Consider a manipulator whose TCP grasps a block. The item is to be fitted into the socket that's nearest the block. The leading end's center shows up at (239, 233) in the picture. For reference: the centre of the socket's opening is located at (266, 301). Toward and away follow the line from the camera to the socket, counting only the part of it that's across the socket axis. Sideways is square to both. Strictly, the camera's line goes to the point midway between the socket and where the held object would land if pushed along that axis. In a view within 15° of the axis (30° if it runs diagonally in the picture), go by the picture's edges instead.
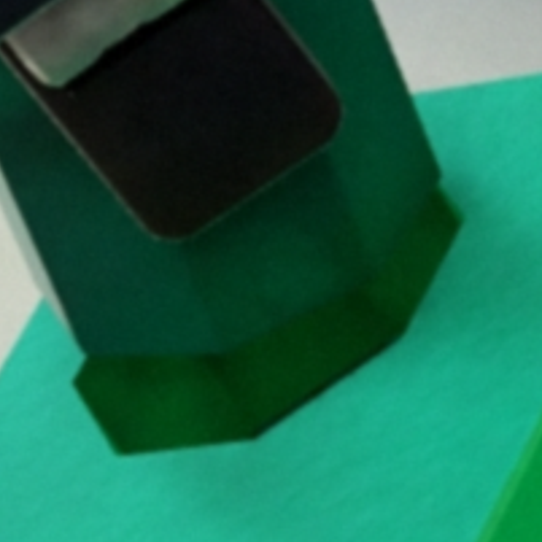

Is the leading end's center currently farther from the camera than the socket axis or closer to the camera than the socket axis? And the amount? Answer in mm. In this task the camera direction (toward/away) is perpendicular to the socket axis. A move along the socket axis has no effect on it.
3 mm farther
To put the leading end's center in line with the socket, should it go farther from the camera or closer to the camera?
Closer
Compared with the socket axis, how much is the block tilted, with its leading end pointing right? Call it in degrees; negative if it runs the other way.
-10
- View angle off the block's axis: 59 degrees
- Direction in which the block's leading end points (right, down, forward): [0.31, 0.79, 0.52]
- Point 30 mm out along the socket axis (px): (111, 74)
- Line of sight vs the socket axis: 60 degrees
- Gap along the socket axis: 6 mm
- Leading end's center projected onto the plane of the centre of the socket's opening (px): (269, 278)
